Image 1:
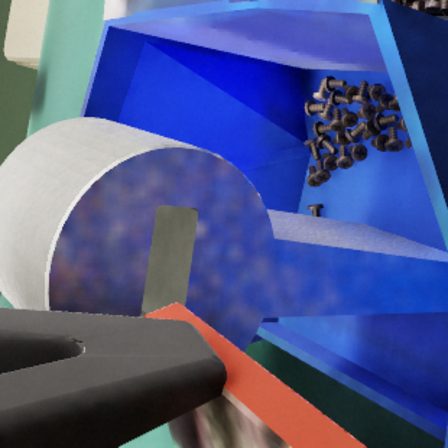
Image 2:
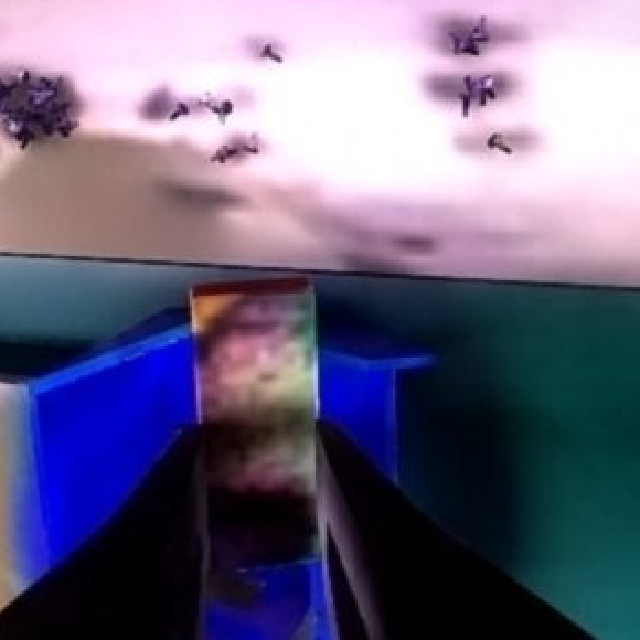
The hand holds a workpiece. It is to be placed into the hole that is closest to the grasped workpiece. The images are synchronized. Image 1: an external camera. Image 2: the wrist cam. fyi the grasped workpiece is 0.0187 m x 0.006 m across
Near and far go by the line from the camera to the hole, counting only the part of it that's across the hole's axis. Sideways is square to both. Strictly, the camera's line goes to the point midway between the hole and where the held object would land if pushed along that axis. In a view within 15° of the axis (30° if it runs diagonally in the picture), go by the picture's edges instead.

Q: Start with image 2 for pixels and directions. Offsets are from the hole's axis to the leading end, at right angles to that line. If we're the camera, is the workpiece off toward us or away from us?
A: toward us
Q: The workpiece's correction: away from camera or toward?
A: Away from the camera.
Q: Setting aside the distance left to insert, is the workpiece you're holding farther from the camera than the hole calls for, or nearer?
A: Nearer
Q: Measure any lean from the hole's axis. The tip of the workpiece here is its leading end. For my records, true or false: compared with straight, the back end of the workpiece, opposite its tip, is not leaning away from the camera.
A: True
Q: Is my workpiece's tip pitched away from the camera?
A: Yes.
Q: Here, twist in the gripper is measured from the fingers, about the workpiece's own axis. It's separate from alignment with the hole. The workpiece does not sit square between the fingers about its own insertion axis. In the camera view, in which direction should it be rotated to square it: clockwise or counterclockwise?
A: Clockwise
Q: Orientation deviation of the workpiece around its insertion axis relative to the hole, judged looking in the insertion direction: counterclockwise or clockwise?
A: counterclockwise
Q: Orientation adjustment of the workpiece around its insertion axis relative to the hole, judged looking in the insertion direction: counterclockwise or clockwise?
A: clockwise
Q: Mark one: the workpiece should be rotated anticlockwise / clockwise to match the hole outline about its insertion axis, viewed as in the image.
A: clockwise
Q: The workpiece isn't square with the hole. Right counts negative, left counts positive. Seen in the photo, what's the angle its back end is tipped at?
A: 2°
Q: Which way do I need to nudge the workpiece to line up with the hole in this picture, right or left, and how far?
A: Left, 10.1 mm
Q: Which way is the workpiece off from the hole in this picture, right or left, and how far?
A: Right, 10.1 mm
